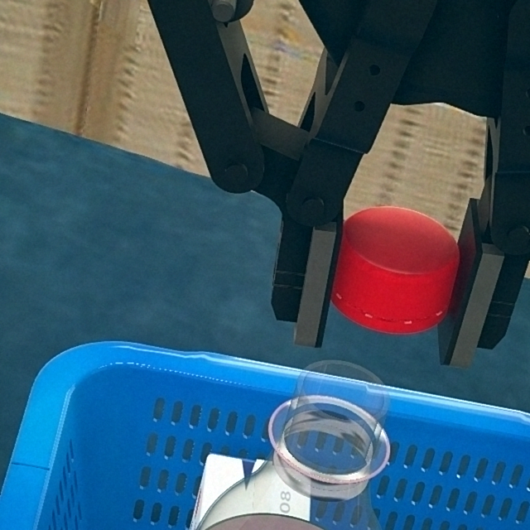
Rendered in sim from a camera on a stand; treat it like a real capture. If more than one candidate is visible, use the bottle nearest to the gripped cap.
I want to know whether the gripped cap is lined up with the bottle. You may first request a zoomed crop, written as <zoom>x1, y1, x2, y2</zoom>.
<zoom>220, 200, 530, 510</zoom>
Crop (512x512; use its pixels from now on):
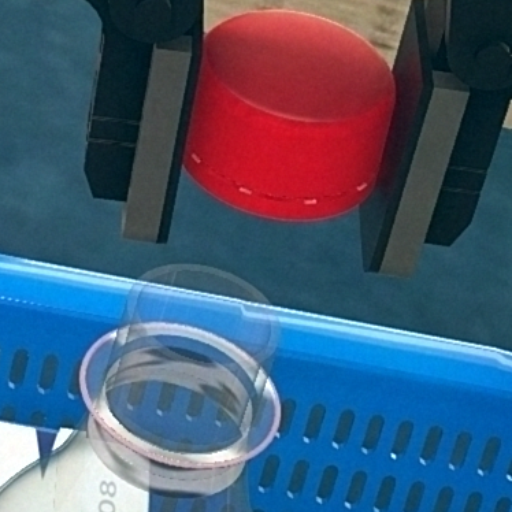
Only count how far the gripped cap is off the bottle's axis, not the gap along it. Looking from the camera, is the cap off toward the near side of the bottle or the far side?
Far side
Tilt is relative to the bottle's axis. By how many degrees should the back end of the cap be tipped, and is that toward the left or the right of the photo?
3°, toward the right.
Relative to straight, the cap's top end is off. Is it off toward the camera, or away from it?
toward
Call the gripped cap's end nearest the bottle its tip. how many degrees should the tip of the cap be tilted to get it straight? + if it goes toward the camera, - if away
+2°
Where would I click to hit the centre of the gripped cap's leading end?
[275, 154]
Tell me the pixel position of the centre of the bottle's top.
[204, 315]
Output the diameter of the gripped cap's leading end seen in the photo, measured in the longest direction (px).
205
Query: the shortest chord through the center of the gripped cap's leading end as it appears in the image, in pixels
123
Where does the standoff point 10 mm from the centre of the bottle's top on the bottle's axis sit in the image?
[219, 267]
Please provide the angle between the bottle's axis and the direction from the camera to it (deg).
51
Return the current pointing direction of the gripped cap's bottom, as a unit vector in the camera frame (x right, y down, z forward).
[-0.14, 0.79, 0.60]
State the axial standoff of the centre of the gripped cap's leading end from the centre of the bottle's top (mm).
32
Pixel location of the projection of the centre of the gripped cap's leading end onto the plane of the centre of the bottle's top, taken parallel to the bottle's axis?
[226, 312]
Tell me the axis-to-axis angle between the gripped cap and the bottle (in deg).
4
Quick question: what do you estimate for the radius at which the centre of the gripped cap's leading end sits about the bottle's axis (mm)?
4
